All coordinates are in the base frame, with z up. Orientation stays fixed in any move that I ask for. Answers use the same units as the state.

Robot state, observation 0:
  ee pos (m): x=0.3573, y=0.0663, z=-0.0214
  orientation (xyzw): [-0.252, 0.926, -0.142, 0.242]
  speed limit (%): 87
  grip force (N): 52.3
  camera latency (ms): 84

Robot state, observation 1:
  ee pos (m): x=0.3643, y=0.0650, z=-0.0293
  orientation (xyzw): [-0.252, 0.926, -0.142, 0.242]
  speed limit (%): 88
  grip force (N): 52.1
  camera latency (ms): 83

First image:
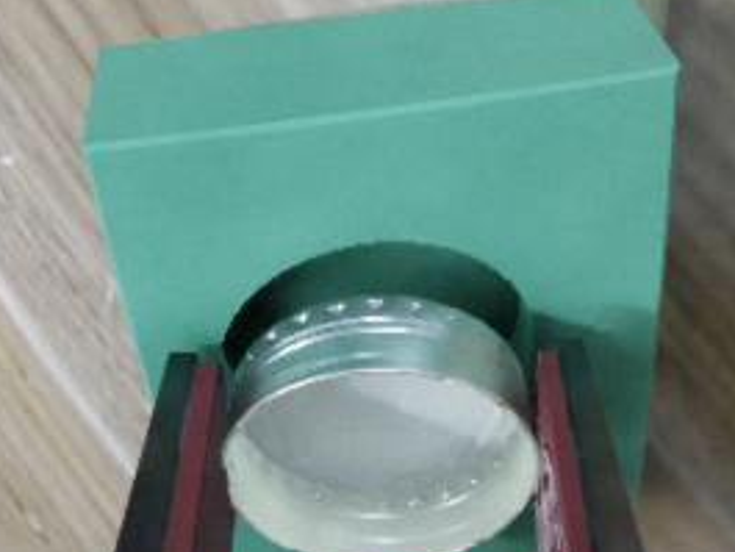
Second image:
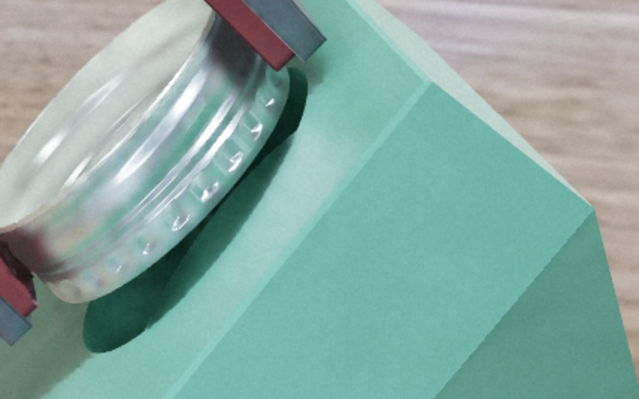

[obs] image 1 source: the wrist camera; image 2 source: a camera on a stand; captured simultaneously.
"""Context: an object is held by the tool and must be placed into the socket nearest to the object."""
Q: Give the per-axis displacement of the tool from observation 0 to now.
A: x=0.0070, y=-0.0013, z=-0.0079
